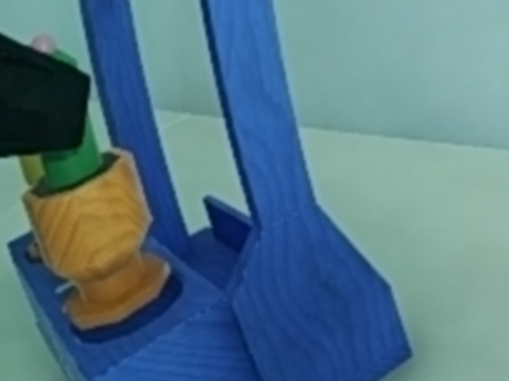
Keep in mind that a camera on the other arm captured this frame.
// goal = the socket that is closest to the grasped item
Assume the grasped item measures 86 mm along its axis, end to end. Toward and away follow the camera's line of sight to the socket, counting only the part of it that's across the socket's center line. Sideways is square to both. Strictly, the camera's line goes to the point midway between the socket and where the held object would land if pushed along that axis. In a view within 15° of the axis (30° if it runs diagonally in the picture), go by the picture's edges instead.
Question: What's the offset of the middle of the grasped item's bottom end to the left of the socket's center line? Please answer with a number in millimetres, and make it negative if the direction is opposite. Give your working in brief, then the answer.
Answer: Lower end at (118, 294), socket at (126, 303)
Gap along the axis ≈ 3.2 mm
Pushed straight in, it lands at (121, 303)
Its miss has a component of 4.9 px to the left
Scale that way ≈ 2.66 px/mm
Offset = 4.9 / 2.66 = 1.8 mm
Answer: 1.8
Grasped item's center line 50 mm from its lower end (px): (67, 149)
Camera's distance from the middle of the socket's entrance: 31.6 cm
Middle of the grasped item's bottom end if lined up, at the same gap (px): (123, 294)
